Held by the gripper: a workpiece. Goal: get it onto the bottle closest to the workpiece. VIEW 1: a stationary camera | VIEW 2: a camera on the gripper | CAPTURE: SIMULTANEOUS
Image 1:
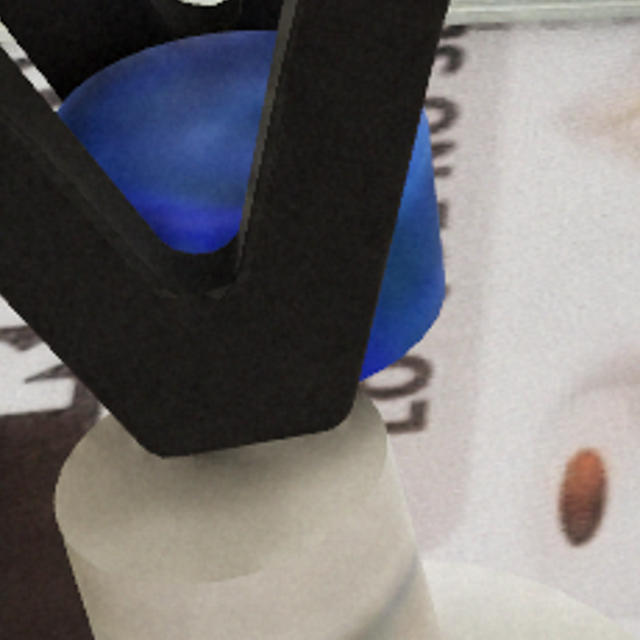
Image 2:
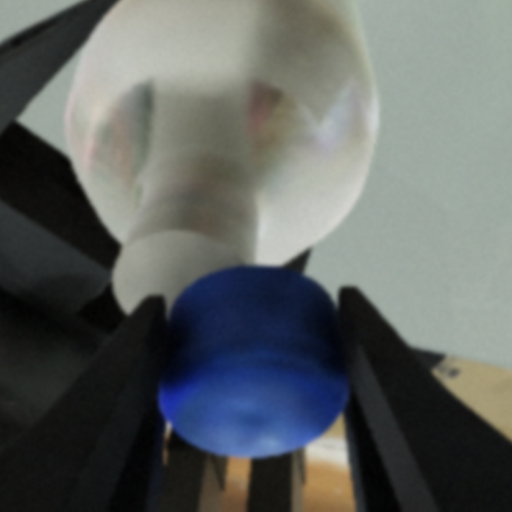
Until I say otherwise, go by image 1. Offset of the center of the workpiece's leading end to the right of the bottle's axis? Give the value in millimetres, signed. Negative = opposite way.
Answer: 5
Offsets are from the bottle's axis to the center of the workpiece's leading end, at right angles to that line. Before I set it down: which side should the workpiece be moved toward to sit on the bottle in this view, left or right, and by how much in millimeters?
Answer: Left, 5 millimeters
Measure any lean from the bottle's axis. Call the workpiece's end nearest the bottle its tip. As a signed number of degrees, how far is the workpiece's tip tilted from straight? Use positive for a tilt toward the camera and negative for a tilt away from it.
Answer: +4°
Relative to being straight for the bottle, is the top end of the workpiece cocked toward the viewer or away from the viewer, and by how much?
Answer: Away from the viewer, 4°
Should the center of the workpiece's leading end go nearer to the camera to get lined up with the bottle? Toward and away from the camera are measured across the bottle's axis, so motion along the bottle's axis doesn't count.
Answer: Yes
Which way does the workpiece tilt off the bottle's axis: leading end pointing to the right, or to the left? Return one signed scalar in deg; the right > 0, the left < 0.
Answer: -7
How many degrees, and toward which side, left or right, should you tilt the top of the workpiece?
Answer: 7 degrees, left
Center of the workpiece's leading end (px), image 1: (249, 301)
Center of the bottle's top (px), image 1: (220, 470)
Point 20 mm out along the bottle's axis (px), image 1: (155, 250)
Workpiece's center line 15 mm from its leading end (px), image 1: (226, 122)
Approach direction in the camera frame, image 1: [0.20, 0.76, 0.61]
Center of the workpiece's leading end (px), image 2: (253, 324)
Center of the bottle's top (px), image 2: (182, 287)
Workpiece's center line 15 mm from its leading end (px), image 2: (255, 409)
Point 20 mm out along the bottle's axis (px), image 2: (157, 385)
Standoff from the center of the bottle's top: 5 mm
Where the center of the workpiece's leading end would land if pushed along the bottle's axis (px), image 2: (256, 304)
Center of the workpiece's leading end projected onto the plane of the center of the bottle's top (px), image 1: (264, 353)
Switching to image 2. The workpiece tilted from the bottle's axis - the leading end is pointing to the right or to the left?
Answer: Left
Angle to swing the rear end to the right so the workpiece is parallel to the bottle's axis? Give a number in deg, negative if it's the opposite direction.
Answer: -6
